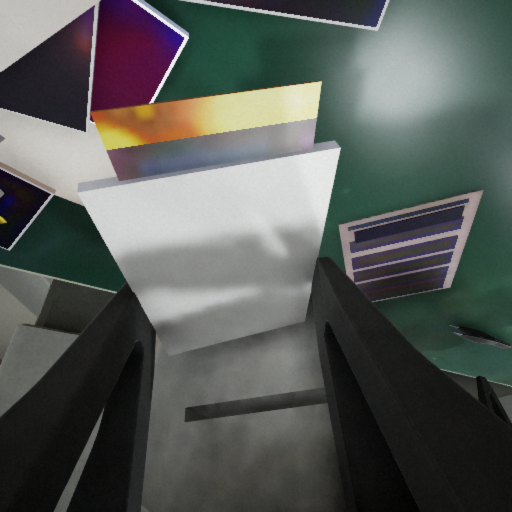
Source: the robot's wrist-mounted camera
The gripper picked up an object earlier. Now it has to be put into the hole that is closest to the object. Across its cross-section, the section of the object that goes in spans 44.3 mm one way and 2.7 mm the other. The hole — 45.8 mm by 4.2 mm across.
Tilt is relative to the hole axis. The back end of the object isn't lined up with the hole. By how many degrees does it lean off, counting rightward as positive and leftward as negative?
+18°
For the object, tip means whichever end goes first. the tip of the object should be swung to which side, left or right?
right
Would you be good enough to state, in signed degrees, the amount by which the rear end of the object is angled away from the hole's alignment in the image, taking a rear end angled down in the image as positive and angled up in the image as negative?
-4°
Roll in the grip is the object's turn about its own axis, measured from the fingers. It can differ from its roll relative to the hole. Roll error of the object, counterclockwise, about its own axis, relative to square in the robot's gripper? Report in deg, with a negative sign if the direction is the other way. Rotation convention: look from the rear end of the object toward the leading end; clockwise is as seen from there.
11
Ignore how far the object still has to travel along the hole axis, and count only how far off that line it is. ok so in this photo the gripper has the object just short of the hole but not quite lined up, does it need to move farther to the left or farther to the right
farther to the right
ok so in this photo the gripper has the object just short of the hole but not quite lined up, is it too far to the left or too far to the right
too far to the left
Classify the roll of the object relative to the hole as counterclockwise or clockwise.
Counterclockwise
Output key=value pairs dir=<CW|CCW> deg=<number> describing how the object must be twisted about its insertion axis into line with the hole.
dir=CW deg=12
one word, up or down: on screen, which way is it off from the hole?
up
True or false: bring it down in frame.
True
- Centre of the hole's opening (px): (254,405)
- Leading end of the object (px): (238,334)
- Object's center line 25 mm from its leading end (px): (233,291)
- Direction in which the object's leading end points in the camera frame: [0.01, 0.64, 0.77]
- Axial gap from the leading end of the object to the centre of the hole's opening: 0.0070 m
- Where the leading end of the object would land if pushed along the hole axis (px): (245,342)
